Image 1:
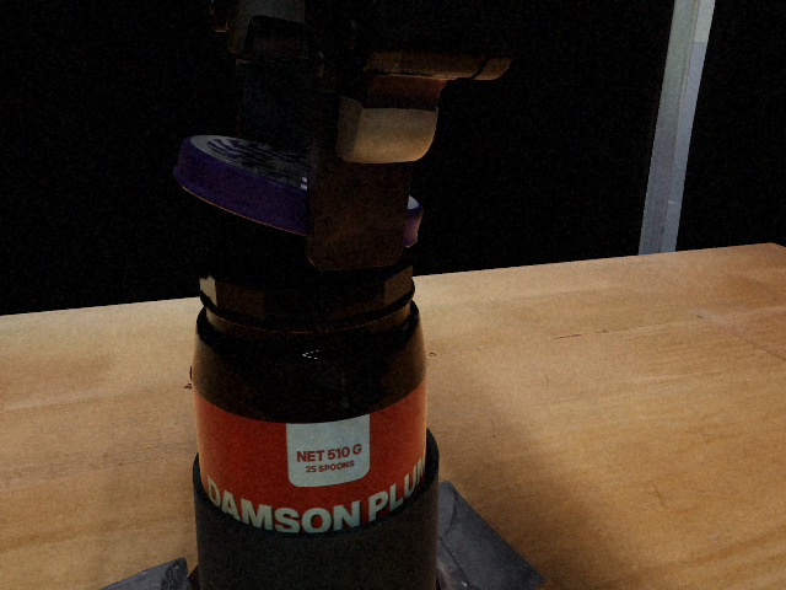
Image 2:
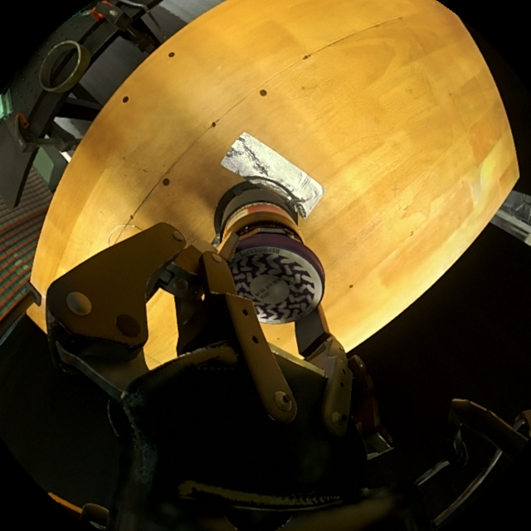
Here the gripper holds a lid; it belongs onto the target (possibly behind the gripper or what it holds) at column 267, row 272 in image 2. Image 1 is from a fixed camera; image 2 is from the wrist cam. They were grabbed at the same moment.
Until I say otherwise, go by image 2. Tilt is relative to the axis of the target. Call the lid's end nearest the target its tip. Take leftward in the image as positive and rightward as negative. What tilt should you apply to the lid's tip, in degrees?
15°
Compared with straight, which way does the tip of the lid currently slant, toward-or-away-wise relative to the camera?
Toward the camera
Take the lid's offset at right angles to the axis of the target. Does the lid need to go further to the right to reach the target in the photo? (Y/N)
N
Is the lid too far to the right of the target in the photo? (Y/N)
Y
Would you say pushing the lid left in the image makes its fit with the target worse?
No
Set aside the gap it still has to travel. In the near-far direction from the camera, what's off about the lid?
It's too near the camera.
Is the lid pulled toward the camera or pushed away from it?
pulled
